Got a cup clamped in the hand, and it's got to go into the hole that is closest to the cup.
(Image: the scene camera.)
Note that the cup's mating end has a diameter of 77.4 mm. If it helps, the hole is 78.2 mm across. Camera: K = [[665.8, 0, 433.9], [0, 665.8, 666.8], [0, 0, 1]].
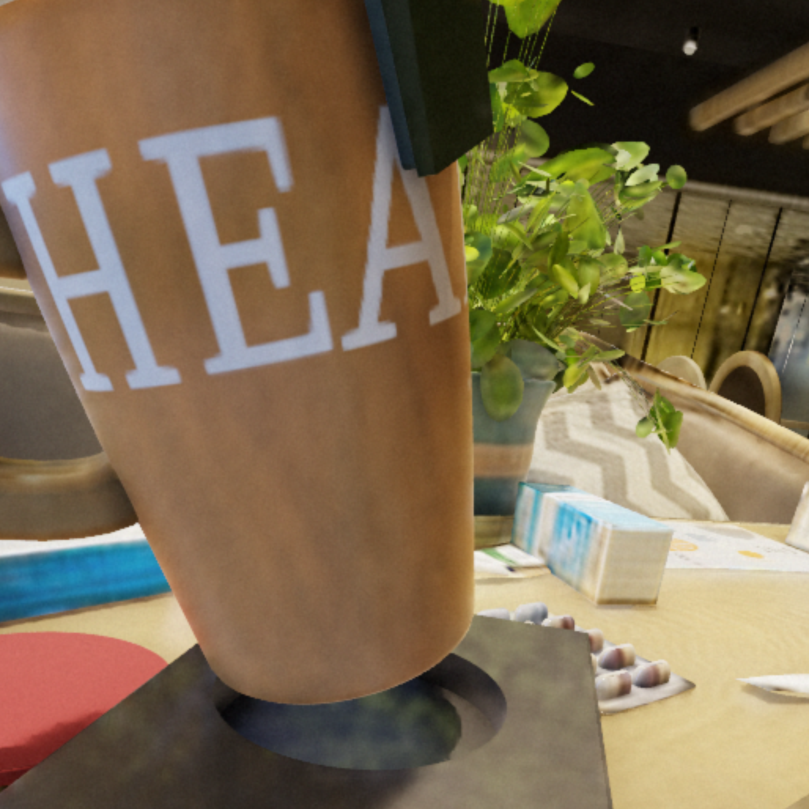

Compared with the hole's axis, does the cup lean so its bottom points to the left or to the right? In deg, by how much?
14° right
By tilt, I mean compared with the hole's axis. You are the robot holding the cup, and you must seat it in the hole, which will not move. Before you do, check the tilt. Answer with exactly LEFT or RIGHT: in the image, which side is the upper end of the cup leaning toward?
LEFT
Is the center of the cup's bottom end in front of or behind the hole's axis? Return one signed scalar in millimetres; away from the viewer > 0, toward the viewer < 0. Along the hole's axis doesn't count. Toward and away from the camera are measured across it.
16.5
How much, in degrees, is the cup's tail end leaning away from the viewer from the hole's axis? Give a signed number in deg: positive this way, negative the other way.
-8
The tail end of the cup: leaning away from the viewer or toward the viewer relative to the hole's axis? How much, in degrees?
8° toward
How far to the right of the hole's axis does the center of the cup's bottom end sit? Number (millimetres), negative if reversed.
-6.7
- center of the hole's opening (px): [364, 688]
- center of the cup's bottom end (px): [343, 628]
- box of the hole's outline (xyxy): [212, 632, 506, 769]
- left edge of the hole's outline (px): [215, 678]
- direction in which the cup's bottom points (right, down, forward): [0.13, 0.83, 0.55]
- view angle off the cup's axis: 61°
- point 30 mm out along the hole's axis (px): [372, 582]
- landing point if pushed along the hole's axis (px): [342, 660]
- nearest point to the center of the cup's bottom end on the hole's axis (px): [366, 654]
